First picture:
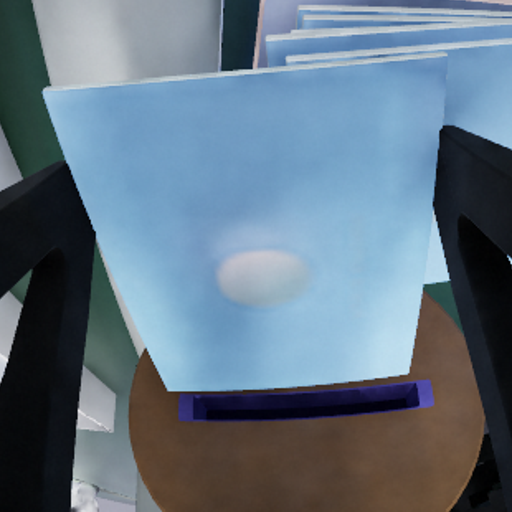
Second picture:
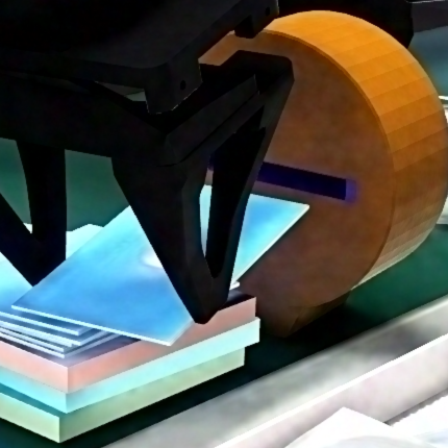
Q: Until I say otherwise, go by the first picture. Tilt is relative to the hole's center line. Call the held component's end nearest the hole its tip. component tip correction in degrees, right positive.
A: -2

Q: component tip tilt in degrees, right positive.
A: 2

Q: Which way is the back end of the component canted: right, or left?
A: It's canted left.

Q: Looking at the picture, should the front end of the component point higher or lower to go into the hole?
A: higher

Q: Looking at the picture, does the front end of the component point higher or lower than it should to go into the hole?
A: lower

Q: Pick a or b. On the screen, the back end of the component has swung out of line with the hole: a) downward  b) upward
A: b

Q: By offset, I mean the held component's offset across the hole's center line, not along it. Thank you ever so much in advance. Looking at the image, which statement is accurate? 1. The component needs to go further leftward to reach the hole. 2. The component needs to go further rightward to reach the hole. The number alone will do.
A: 2
